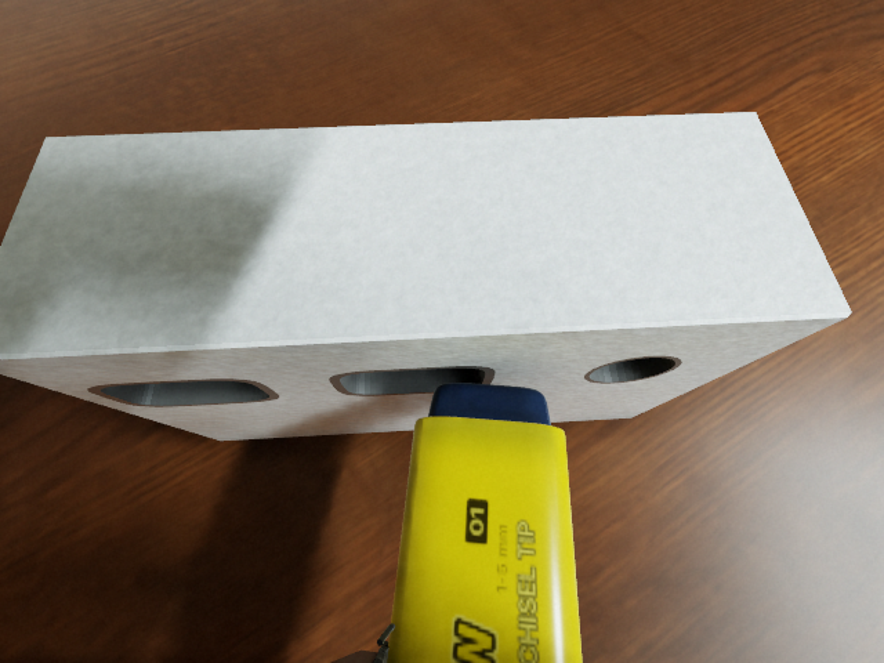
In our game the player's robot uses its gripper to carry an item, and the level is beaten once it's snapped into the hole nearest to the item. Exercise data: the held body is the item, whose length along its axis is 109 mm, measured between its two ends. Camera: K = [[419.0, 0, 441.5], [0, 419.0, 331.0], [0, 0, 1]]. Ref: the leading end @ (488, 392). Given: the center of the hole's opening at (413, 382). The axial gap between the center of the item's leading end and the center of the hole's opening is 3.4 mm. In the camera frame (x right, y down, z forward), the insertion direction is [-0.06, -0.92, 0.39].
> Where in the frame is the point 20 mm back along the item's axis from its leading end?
(485, 517)

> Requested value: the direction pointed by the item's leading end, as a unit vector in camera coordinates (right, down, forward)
[0.08, -0.85, 0.52]

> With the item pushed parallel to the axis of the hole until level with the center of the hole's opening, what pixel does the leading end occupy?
(486, 373)

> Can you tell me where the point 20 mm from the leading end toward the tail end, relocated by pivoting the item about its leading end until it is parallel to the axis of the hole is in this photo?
(501, 519)

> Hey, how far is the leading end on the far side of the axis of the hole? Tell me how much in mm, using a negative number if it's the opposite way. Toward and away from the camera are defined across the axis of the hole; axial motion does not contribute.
-2.5

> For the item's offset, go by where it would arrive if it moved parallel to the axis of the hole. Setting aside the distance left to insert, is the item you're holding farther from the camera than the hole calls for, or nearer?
Nearer

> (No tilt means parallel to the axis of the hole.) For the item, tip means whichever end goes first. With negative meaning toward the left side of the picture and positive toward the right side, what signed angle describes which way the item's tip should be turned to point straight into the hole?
-8°

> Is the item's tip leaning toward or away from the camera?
It's leaning away from the camera.

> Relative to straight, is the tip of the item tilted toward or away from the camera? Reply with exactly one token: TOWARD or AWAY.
AWAY

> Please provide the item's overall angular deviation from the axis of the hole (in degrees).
12
